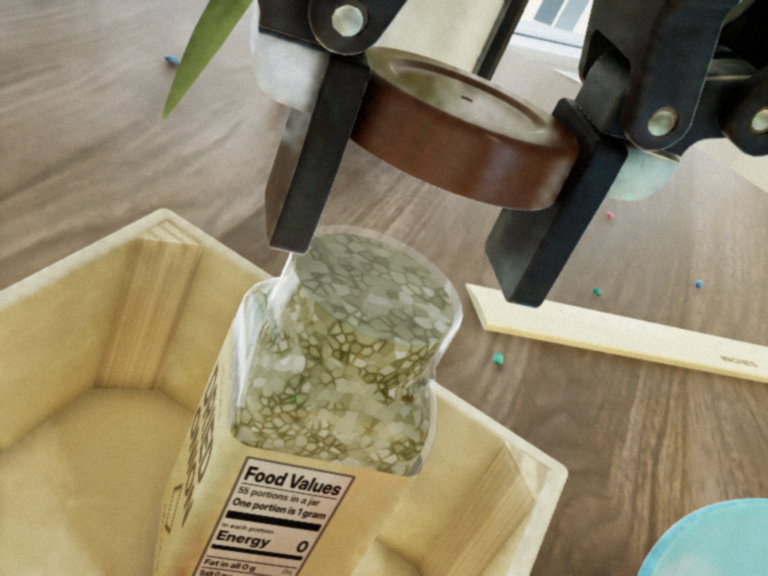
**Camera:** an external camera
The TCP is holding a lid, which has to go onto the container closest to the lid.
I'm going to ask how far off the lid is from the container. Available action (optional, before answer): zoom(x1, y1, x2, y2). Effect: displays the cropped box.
zoom(210, 30, 590, 410)
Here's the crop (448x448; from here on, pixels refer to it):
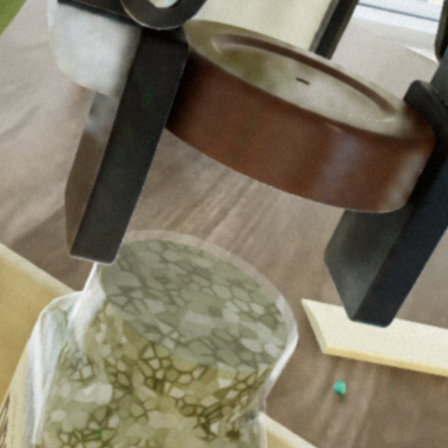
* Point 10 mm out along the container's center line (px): (223, 249)
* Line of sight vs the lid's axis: 74.5°
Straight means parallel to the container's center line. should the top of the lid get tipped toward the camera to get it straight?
yes
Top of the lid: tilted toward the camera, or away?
Away
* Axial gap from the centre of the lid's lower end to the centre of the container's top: 27.8 mm
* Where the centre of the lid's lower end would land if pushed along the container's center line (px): (207, 278)
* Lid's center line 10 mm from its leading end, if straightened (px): (302, 89)
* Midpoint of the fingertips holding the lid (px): (223, 273)
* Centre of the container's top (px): (200, 295)
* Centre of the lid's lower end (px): (275, 144)
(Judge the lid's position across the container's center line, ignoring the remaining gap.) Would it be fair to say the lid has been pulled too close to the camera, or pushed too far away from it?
pushed
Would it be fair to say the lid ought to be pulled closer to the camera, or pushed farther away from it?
pulled
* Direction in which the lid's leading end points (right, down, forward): [-0.36, 0.83, 0.43]
